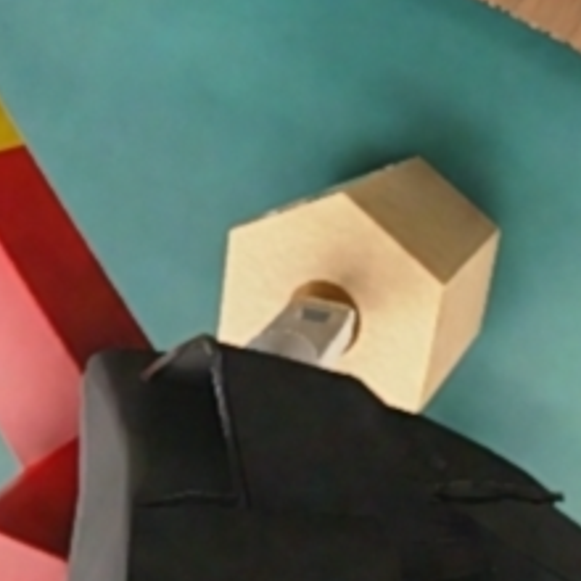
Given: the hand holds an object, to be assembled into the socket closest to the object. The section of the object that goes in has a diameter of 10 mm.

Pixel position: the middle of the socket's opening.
(322, 319)
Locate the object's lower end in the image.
(329, 308)
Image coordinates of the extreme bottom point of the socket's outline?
(321, 357)
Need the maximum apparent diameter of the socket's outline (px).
82
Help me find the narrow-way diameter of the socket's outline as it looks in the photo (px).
72
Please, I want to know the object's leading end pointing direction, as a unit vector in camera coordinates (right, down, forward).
[0.37, -0.19, 0.91]
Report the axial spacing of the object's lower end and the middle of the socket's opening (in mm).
1.4
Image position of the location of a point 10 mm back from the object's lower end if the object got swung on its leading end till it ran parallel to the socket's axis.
(299, 330)
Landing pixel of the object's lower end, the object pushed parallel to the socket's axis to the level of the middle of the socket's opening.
(333, 305)
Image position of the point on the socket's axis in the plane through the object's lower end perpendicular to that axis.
(318, 322)
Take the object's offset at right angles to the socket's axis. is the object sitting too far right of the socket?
yes
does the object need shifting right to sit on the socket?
no
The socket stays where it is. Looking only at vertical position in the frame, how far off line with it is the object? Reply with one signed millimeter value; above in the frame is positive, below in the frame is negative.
+2.2 mm
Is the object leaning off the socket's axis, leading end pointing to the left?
yes
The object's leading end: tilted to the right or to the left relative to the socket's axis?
left
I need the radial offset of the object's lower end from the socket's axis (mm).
2.7
